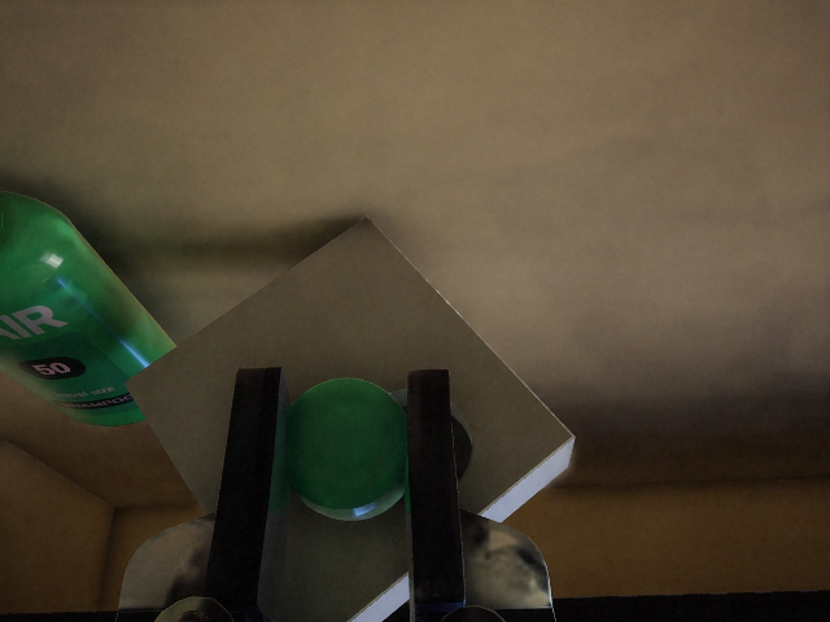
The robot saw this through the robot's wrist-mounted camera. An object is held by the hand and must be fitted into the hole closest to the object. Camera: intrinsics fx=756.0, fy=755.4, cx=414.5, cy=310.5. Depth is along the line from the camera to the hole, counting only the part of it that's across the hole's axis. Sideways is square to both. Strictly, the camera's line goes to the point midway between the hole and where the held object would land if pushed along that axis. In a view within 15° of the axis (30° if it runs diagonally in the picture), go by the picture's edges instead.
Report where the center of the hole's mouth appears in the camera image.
(411, 444)
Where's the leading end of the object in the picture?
(352, 455)
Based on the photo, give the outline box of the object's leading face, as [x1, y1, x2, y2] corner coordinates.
[288, 394, 416, 520]
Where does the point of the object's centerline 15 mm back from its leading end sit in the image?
(343, 439)
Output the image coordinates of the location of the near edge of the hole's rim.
(436, 498)
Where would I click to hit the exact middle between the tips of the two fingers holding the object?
(346, 397)
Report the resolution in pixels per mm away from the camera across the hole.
4.8
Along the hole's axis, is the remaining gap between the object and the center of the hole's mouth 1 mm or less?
No
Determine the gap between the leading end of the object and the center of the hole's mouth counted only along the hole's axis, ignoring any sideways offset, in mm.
11.6 mm
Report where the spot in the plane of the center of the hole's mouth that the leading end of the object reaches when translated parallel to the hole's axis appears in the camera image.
(362, 473)
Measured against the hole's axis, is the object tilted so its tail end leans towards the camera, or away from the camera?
Towards
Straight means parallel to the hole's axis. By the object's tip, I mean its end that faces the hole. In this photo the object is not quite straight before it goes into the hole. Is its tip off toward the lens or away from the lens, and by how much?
Away from the lens, 9°
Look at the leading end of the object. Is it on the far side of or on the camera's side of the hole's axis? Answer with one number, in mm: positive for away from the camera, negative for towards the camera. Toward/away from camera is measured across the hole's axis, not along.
-1.2
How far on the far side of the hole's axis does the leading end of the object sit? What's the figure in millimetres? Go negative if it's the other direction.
-1.2
